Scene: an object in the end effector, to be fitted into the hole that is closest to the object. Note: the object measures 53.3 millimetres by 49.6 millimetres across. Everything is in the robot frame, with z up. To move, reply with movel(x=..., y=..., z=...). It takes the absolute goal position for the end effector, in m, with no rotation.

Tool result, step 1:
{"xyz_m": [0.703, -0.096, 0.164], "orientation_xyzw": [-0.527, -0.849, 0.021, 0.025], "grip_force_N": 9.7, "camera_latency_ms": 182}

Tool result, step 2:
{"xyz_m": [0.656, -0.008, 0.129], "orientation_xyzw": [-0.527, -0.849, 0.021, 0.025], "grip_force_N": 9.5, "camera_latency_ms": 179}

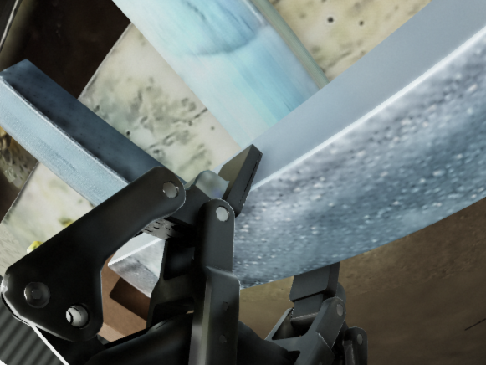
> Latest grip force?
9.5 N

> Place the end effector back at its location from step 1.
movel(x=0.703, y=-0.096, z=0.164)
